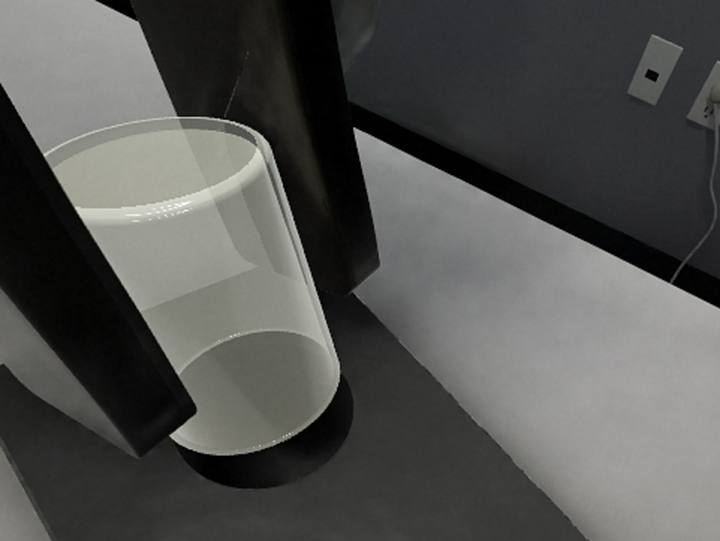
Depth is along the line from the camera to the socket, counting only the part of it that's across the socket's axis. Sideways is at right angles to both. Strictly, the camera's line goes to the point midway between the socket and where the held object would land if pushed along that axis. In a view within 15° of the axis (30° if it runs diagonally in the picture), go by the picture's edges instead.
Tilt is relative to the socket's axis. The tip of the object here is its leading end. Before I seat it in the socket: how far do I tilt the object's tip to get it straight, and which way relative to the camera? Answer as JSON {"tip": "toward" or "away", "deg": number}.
{"tip": "away", "deg": 12}
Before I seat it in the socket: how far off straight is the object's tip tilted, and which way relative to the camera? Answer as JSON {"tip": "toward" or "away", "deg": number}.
{"tip": "toward", "deg": 12}
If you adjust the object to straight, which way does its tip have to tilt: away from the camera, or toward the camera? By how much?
Away from the camera, 12 degrees
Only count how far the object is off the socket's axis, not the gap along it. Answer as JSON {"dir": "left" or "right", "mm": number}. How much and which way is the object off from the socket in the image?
{"dir": "left", "mm": 1.1}
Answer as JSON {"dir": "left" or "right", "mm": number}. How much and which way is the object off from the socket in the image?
{"dir": "left", "mm": 1.1}
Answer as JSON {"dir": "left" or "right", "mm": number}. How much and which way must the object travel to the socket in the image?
{"dir": "right", "mm": 1.1}
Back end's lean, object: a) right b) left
b
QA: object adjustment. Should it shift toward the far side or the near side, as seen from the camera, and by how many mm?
Near side, 1.6 mm
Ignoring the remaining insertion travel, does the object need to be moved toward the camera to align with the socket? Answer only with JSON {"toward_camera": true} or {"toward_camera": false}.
{"toward_camera": true}
